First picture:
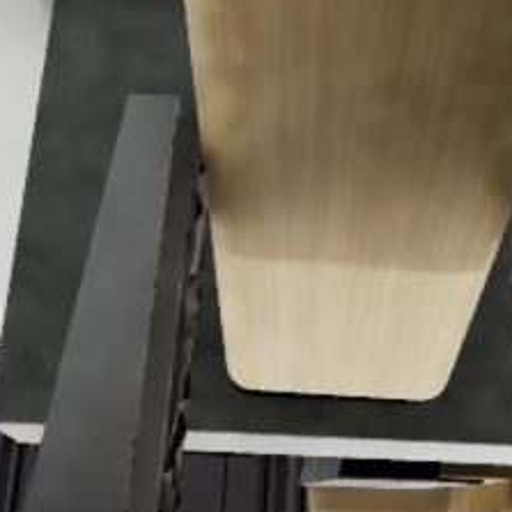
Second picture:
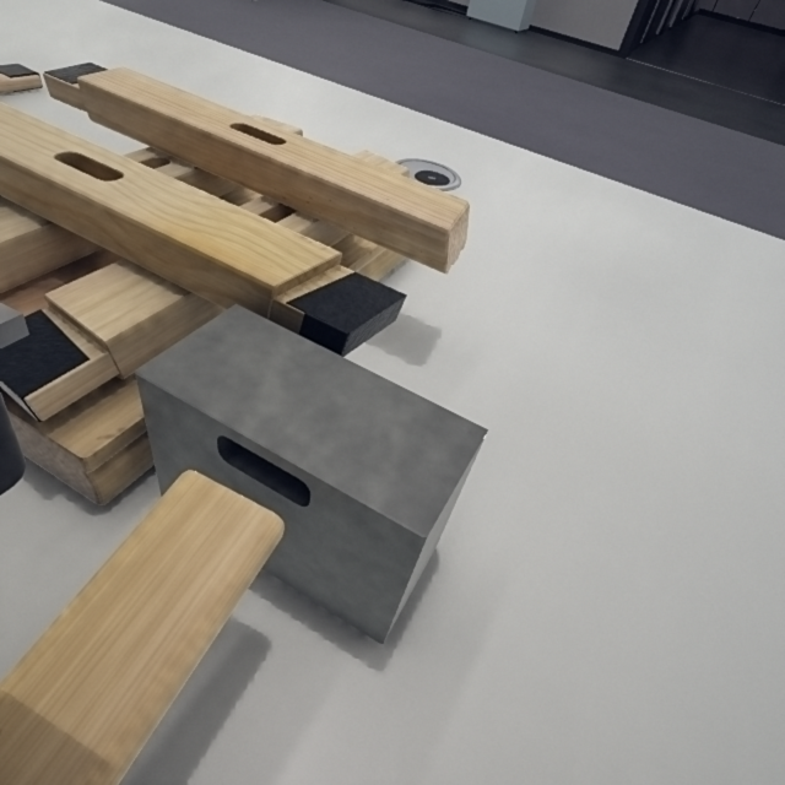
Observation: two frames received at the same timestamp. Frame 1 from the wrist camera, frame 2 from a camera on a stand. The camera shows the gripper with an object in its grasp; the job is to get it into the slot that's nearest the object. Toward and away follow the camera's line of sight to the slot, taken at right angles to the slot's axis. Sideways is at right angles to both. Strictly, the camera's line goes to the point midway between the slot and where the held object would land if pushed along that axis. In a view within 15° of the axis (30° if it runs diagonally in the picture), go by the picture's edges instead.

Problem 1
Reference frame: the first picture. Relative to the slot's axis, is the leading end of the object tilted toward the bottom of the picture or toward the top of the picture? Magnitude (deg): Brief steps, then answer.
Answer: Leading end at (338, 356)
50 mm back along its center line: (355, 223)
If it were straight, that would be at (385, 296)
The difference has a component of 74.1 px toward the top of the picture
At about 10.63 px/mm, that's 74.1 / 10.63 = 7.0 mm
Its back end leans asin(7.0 / 50) = 8° that way, so its leading end points toward the bottom of the picture
So: 8° down
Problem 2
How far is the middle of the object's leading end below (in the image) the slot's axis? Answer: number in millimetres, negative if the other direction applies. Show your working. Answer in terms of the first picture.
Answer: Leading end at (338, 356), slot at (337, 354)
Gap along the axis ≈ 11.0 mm
Pushed straight in, it lands at (330, 366)
Its miss has a component of 11.6 px toward the bottom of the picture
Scale that way ≈ 7.99 px/mm
Offset = 11.6 / 7.99 = 1.5 mm
So: 1.5
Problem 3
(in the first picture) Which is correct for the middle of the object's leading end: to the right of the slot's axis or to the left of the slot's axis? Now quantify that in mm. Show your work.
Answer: Leading end at (338, 356), slot at (337, 354)
Gap along the axis ≈ 11.0 mm
Pushed straight in, it lands at (330, 366)
Its miss has a component of 6.3 px to the left
Scale that way ≈ 7.29 px/mm
Offset = 6.3 / 7.29 = 0.9 mm
So: 0.9 mm left
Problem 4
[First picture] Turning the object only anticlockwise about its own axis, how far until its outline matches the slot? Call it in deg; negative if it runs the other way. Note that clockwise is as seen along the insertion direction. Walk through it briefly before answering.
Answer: Across its leading end, its midline runs from (229, 350) to (446, 363)
Matched to the slot, that would run from (229, 352) to (446, 361)
So it's rolled about 1° clockwise
So: 1
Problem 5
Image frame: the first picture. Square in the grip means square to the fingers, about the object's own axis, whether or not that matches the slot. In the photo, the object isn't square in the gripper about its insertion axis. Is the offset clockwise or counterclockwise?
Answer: Clockwise
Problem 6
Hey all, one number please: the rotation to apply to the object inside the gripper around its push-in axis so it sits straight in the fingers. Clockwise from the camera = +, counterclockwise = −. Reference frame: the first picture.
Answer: -2°
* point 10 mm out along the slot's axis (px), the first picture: (344, 345)
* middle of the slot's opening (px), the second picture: (262, 471)
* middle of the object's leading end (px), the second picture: (236, 498)
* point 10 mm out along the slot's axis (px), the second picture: (236, 497)
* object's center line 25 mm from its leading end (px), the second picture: (166, 591)
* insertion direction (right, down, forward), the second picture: [0.47, -0.55, 0.69]
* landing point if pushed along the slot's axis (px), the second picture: (265, 469)
